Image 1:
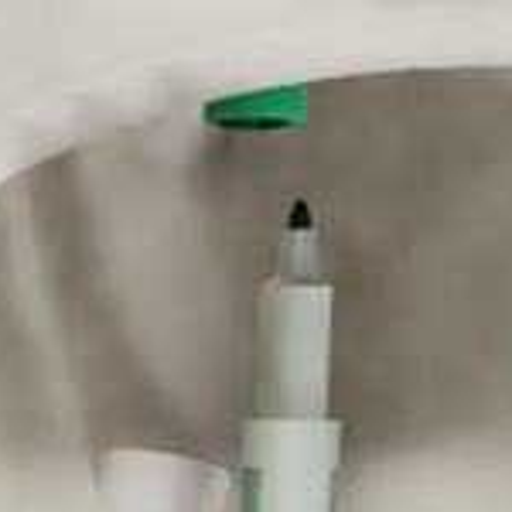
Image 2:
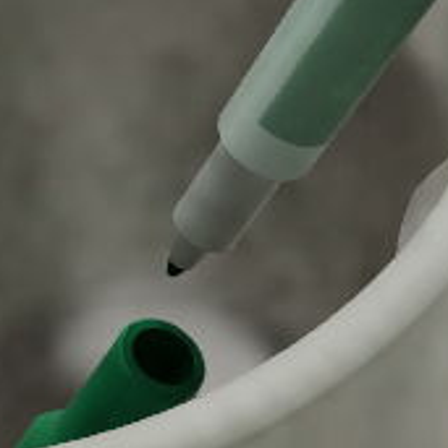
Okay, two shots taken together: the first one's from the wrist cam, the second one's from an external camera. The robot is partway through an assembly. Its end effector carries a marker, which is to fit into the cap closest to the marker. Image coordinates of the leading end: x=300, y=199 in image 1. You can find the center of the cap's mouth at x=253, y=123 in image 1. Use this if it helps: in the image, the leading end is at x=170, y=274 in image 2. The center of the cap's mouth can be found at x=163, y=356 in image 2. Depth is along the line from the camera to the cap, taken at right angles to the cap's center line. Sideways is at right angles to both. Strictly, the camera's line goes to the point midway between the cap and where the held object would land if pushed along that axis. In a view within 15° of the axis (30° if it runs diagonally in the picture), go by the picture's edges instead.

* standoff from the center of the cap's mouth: 7 mm
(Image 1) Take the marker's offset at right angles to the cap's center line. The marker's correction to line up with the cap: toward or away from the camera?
Away
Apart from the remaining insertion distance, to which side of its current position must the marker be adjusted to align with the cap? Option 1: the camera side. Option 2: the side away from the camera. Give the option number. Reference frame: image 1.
2
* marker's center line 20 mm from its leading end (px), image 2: x=257, y=151
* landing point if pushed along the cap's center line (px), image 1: x=305, y=120
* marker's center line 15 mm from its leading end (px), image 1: x=294, y=353
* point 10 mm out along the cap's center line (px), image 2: x=203, y=302
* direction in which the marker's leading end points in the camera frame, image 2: [-0.37, 0.65, 0.66]
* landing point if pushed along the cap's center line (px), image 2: x=141, y=314
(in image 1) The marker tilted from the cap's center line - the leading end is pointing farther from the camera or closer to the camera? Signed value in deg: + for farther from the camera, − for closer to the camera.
-1
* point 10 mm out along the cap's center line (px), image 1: x=247, y=227
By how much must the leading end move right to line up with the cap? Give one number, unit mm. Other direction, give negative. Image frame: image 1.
-5
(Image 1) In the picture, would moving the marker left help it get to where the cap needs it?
Yes
